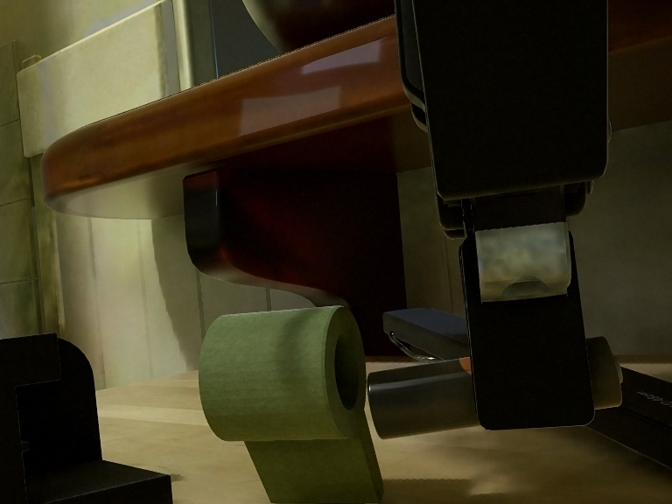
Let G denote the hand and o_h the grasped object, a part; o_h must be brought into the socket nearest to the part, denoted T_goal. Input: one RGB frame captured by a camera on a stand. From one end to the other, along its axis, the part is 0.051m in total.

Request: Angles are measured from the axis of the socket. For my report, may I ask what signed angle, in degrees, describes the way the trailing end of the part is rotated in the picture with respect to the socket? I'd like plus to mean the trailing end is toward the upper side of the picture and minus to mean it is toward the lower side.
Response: +8°

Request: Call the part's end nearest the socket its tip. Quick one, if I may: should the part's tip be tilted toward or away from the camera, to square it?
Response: Away

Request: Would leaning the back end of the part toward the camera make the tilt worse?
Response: No

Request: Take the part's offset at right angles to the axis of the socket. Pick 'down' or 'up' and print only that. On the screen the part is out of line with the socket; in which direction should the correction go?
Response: up

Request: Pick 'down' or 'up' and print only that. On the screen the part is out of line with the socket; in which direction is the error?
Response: down
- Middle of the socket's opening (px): (347, 371)
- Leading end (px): (371, 406)
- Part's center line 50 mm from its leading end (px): (615, 362)
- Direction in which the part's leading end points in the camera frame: [-0.96, 0.21, 0.17]
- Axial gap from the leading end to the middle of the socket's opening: 4.8 mm
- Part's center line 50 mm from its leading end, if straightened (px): (624, 397)
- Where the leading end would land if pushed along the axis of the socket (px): (349, 407)
